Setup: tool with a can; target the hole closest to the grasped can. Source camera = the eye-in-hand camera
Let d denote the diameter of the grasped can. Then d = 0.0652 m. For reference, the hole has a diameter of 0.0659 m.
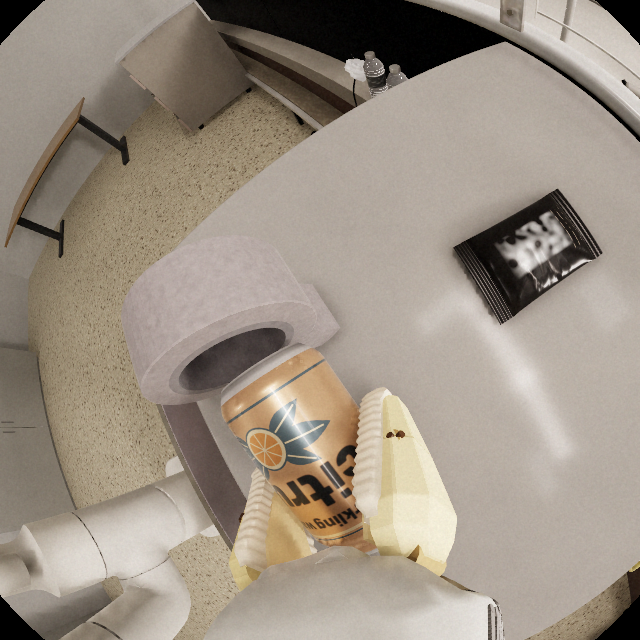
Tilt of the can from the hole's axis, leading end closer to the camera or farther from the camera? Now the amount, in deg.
Closer, 9°
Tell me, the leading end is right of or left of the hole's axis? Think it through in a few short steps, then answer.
Leading end at [260, 368], hole at [233, 362]
Gap along the axis ≈ 9.3 mm
Pushed straight in, it lands at [253, 353]
Its miss has a component of 21.0 px right
Scale that way ≈ 1.76 px/mm
Offset = 21.0 / 1.76 = 11.9 mm
Answer: Right
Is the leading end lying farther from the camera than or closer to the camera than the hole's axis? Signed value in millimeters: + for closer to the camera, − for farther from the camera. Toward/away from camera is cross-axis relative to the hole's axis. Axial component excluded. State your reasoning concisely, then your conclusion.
Leading end at [260, 368], hole at [233, 362]
Gap along the axis ≈ 9.3 mm
Pushed straight in, it lands at [253, 353]
Its miss has a component of 1.2 px farther from the camera
Scale that way ≈ 0.58 px/mm
Offset = 1.2 / 0.58 = 2.1 mm
Answer: -2.1
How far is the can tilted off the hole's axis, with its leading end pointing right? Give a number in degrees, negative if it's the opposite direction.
-5
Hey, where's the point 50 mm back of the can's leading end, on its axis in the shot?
[311, 442]
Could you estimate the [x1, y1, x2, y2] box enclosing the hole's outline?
[178, 327, 285, 390]
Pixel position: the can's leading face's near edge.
[259, 360]
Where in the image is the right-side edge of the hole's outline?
[285, 336]
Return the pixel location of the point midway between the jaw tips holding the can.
[319, 433]
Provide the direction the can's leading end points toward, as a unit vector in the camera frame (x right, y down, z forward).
[-0.57, -0.81, 0.14]
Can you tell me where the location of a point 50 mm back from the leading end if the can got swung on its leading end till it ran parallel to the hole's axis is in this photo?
[305, 447]
